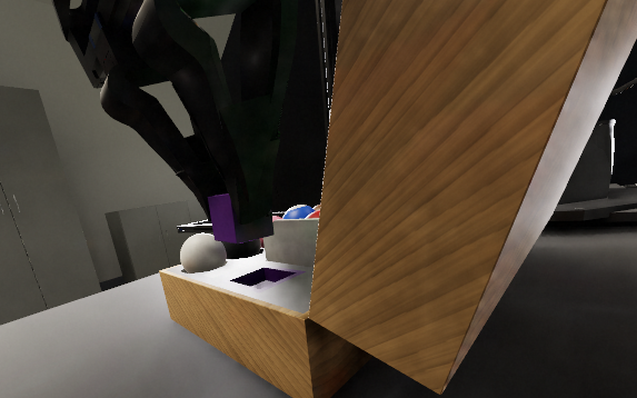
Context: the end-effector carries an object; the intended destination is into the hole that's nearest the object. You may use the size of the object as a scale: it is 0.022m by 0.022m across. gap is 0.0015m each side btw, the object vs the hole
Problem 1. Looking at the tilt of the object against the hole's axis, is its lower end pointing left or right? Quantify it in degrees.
left, 1.7°
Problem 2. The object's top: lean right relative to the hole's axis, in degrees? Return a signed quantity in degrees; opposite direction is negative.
1.7
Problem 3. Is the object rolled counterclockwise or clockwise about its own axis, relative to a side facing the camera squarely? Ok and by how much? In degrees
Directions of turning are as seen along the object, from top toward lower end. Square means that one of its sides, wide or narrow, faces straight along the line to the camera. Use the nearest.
counterclockwise, 32.4°
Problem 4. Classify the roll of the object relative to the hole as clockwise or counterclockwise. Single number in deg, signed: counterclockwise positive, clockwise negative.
-3.3
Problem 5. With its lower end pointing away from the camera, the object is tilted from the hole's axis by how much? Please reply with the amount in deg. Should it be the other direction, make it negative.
0.2
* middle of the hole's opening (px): [261, 276]
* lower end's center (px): [243, 238]
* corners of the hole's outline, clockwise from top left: [228, 280], [264, 267], [296, 273], [259, 289]
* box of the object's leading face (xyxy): [214, 232, 275, 244]
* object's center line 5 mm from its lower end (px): [242, 228]
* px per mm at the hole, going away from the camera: 0.6
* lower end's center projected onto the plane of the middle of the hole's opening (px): [250, 278]
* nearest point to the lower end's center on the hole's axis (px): [255, 236]
